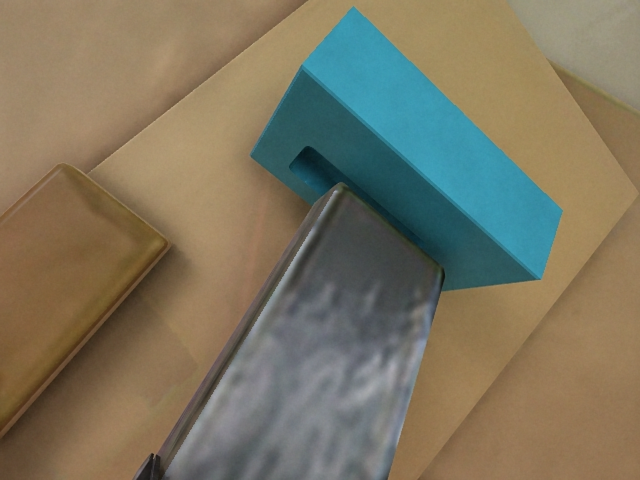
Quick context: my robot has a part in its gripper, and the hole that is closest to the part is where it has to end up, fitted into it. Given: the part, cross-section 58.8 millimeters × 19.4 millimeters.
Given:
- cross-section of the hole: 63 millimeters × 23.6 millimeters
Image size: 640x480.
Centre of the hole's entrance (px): [355, 205]
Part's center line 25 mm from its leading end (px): [362, 280]
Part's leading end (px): [383, 232]
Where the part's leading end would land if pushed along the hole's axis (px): [387, 225]

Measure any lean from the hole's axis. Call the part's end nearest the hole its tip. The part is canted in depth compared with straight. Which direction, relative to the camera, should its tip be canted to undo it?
Toward the camera

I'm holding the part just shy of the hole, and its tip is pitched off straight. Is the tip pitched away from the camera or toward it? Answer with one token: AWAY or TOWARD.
AWAY

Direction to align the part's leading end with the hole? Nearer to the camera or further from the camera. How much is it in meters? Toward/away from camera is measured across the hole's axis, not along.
0.0010 m nearer

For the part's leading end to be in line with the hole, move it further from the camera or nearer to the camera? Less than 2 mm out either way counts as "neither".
neither
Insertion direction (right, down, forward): [0.49, -0.77, 0.41]
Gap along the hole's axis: 0.0041 m
